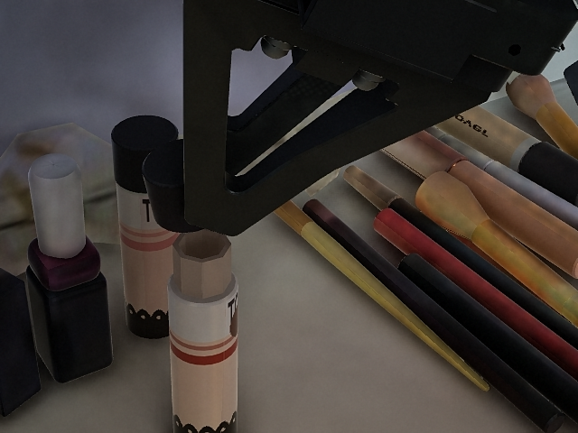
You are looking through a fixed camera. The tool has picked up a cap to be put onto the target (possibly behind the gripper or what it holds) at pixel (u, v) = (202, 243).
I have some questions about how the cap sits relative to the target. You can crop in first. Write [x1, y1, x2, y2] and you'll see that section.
[90, 100, 270, 280]
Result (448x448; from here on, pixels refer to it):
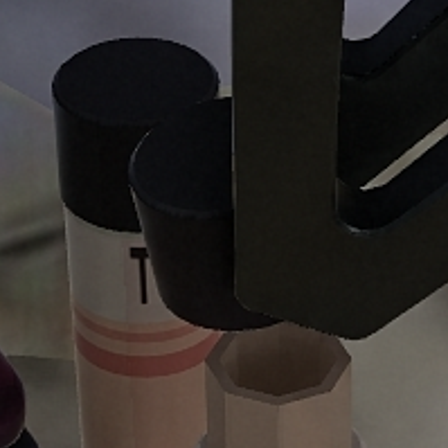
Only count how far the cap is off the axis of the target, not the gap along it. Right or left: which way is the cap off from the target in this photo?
It's off to the left.
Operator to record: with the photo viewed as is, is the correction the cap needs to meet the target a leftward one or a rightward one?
Rightward
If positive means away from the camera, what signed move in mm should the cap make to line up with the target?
-3.2 mm
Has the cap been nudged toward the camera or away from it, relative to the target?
Away from it
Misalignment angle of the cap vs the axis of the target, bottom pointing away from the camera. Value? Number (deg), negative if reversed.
3.7
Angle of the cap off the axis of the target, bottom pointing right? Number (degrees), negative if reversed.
9.0
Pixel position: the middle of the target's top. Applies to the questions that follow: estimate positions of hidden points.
[279, 359]
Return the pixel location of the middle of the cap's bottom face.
[252, 272]
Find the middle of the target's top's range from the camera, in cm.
29.8 cm
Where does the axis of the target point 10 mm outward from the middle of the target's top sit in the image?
[277, 282]
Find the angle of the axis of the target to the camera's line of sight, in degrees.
52.0 degrees
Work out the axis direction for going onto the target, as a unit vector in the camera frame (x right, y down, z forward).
[-0.03, 0.80, 0.60]
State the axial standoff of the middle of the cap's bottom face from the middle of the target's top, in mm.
9.0 mm
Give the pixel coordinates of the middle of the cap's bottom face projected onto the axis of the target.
[277, 290]
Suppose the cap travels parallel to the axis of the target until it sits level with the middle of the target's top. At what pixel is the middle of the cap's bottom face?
[253, 340]
